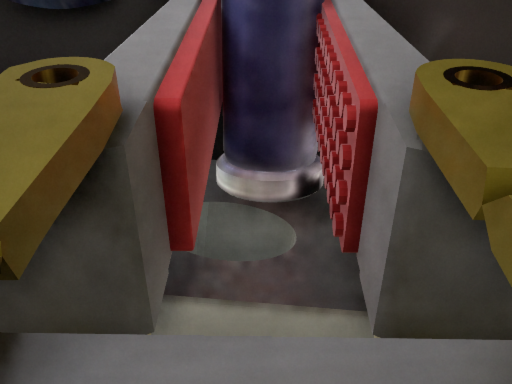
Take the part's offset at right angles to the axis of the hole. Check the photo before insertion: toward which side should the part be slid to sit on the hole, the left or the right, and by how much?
The left, 7.4 mm
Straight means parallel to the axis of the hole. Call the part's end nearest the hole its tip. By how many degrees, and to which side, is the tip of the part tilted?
7° to the right
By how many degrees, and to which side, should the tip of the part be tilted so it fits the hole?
7° to the left
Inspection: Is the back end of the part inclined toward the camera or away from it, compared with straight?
The back end is inclined 3° toward the camera.
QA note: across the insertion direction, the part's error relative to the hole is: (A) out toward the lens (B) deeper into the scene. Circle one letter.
B
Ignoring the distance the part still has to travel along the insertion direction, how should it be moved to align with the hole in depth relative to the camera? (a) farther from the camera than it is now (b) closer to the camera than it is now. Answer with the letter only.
b
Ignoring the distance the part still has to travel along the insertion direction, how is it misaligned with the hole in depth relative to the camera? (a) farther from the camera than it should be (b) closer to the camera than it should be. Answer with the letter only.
a
